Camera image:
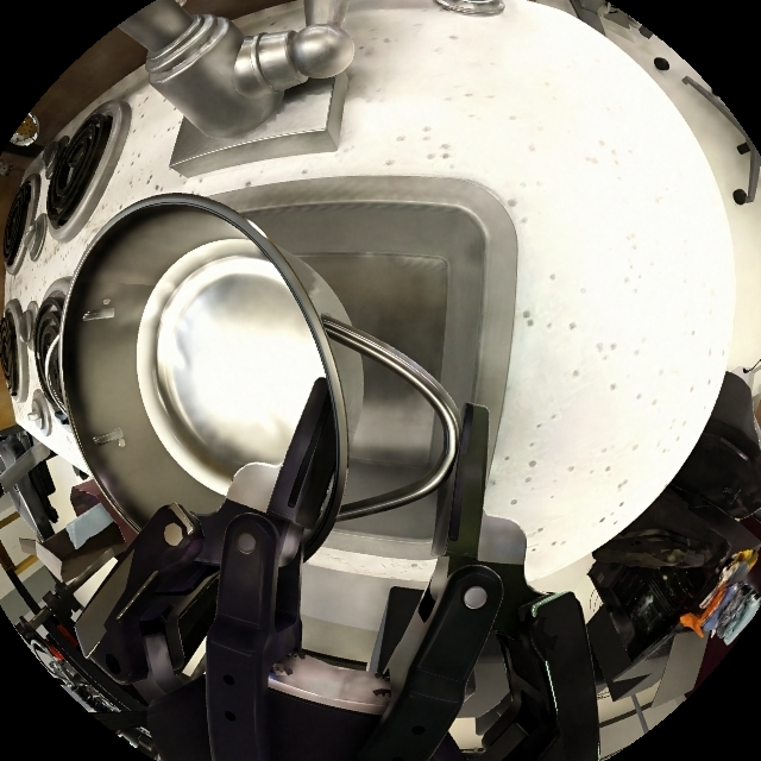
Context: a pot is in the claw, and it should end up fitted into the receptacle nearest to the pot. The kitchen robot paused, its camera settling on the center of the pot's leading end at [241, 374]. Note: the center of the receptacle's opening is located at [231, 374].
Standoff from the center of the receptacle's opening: 3.9 mm
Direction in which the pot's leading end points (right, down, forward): [0.12, -0.23, 0.97]
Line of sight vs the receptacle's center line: 36.8°
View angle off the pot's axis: 35.2°

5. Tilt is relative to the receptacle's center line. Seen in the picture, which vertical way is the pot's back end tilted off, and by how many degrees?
Down, 1.6°

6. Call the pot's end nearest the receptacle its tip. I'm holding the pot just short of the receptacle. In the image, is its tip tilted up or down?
Up
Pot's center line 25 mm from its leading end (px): [209, 387]

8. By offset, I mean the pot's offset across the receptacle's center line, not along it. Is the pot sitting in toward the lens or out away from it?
in

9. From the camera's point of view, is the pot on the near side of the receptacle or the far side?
The near side.
